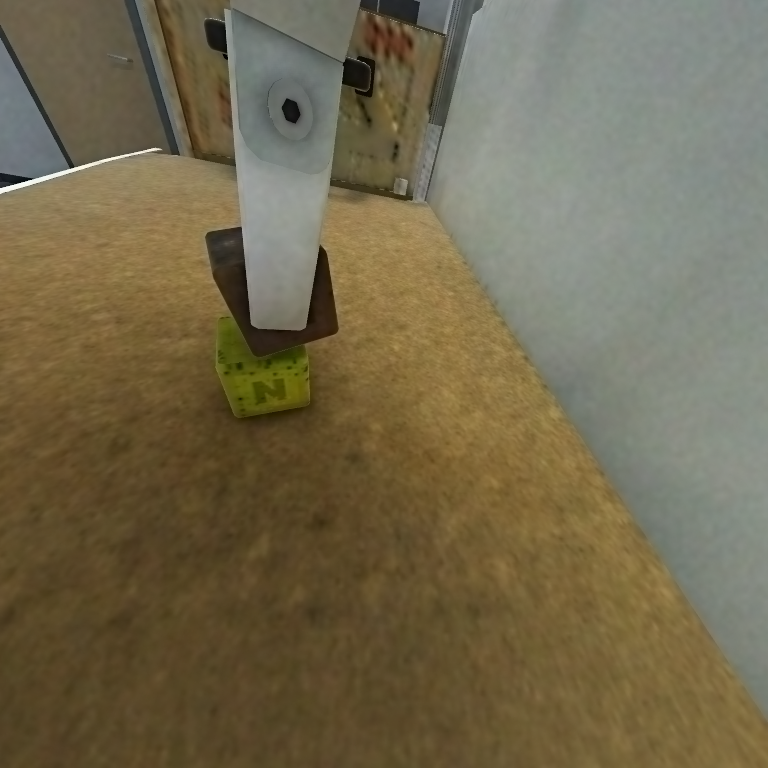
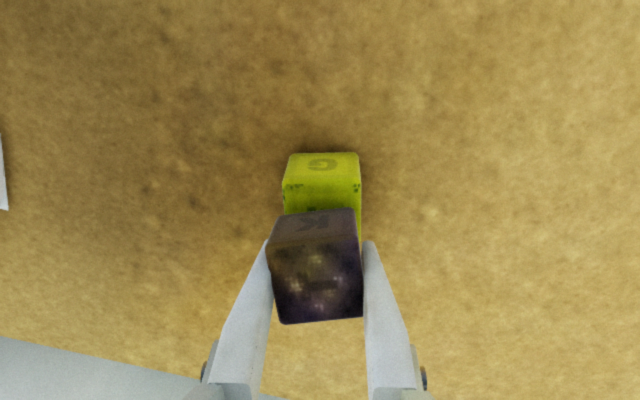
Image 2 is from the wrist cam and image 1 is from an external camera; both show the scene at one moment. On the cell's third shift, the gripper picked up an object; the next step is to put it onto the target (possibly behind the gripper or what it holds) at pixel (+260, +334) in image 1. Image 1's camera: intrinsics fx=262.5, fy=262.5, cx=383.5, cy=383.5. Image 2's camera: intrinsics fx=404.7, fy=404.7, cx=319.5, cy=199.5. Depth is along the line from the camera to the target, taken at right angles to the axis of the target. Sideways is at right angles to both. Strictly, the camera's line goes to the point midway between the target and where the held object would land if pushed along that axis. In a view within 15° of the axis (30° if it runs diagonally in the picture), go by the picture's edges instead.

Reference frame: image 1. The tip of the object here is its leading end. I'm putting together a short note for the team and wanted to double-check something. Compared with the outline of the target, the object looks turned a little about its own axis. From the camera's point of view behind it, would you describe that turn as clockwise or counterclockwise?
Counterclockwise
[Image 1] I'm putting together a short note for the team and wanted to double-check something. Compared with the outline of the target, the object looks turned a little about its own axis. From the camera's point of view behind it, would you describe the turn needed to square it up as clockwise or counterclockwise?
Clockwise
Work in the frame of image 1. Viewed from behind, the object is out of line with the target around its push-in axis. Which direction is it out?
Counterclockwise
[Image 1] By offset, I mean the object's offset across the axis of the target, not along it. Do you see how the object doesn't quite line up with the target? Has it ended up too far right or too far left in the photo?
It's ended up too far right.
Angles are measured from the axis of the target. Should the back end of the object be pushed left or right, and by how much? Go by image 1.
Right, 10.4°
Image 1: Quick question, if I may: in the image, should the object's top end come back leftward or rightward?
It should come back 10.4° rightward.
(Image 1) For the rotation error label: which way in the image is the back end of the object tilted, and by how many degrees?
Left, 10.4°
